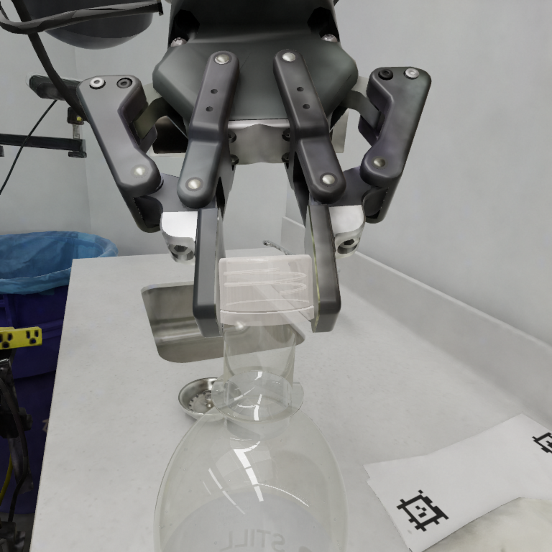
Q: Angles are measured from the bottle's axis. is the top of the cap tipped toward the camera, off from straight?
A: no
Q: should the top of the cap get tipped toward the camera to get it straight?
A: yes
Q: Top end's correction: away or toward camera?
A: toward
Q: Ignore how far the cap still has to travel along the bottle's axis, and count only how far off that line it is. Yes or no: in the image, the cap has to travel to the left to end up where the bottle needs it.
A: Yes
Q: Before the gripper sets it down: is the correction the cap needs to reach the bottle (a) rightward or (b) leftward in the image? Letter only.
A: b
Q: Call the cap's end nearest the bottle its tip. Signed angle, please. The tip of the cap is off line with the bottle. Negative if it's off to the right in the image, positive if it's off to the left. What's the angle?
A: -5.1°
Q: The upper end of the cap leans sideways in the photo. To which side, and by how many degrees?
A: Left, 5.1°
